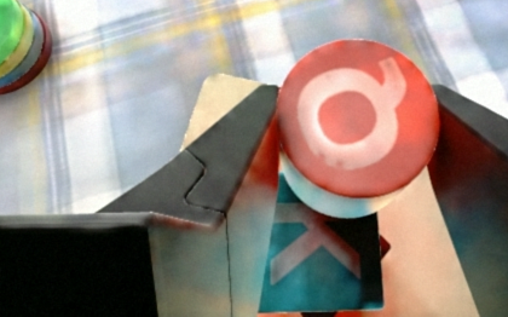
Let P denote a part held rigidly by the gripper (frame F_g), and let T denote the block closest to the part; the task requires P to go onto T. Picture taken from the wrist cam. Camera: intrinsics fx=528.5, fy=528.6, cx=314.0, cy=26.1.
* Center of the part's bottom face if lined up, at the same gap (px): (315, 235)

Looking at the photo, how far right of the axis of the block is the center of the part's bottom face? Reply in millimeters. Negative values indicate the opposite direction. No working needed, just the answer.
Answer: 7

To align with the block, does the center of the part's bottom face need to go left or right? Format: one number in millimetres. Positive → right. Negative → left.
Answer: -7
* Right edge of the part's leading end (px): (410, 149)

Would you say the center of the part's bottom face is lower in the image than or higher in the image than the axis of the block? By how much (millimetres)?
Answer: 19 mm higher

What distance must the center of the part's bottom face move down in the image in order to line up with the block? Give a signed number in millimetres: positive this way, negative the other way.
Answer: 19
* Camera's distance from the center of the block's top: 12.6 cm
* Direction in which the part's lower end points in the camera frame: [-0.04, 0.45, 0.89]

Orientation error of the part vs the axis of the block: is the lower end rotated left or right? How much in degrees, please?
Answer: 1 degree left

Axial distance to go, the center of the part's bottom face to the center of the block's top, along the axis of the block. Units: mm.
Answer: Can't tell exactly when looking along the axis: about 0 to 6 mm. A side view would help.
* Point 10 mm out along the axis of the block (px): (315, 232)
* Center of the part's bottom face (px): (345, 149)
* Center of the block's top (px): (314, 237)
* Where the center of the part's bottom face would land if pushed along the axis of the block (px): (344, 151)
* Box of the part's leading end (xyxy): [279, 87, 410, 218]
